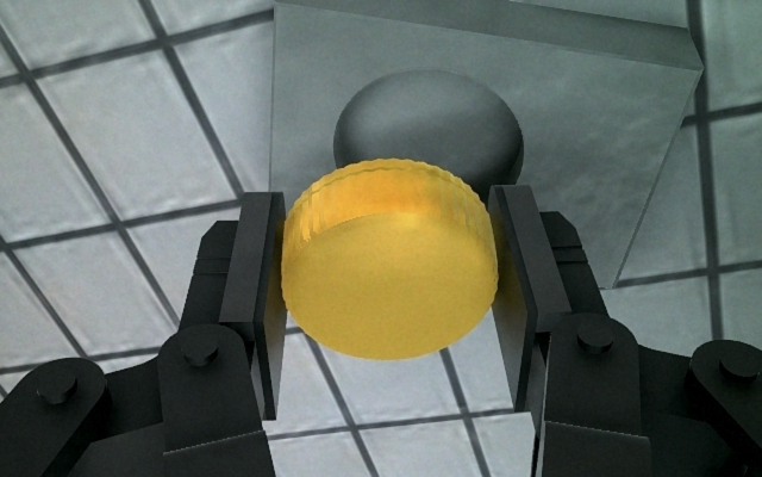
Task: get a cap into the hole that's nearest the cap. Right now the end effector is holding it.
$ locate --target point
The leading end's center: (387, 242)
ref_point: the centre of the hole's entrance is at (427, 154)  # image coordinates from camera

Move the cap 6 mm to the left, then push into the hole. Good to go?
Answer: No. That move goes the wrong way. Tilt the cap's tail end 9° to the left, pivoting on its leading end. Shift the cap 6 mm to the right. Then slide it straight in.
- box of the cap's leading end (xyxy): [281, 157, 491, 314]
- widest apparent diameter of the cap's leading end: 210 px
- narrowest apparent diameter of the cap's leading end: 156 px
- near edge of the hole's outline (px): (440, 68)
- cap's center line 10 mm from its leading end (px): (389, 279)
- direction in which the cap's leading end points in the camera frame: [-0.04, -0.66, 0.75]
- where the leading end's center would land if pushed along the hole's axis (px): (401, 152)
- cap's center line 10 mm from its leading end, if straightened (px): (381, 277)
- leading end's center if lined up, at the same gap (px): (416, 244)
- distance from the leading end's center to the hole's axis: 6 mm
